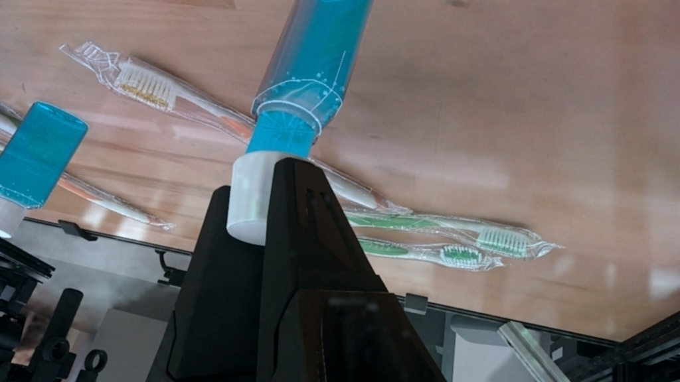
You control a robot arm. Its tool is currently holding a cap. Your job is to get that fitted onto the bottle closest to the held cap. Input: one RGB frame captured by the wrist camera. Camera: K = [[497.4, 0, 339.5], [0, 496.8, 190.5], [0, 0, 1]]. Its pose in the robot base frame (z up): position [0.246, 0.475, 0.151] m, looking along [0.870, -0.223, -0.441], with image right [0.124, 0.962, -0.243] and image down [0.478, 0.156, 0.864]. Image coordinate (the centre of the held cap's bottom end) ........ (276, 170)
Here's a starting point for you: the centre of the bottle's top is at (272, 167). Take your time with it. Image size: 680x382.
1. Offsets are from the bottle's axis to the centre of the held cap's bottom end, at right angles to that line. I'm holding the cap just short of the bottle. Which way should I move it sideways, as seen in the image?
Left.

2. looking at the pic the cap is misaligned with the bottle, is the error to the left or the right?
to the right

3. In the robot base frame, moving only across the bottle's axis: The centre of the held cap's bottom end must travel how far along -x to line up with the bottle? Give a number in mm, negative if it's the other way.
-8.2

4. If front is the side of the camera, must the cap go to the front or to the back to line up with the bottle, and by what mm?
To the back, 9.5 mm.

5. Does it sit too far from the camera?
No.

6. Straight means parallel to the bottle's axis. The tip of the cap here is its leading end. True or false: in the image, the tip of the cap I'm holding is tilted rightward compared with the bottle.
False

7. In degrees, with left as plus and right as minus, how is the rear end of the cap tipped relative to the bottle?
-12°

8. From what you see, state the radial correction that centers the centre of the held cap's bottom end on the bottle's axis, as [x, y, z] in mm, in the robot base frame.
[8.2, -5.0, 0.0]

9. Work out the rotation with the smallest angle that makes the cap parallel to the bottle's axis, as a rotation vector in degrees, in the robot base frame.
[11, -6, 0]

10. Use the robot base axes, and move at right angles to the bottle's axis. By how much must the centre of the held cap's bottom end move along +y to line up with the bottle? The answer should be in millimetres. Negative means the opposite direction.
-5.0

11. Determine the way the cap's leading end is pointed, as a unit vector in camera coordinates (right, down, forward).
[0.04, -0.92, 0.38]

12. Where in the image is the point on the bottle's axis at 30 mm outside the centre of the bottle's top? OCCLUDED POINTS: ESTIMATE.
(238, 263)

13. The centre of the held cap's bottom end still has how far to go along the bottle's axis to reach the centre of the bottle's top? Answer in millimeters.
5.2 mm

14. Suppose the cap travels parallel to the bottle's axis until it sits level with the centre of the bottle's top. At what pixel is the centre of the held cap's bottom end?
(282, 154)
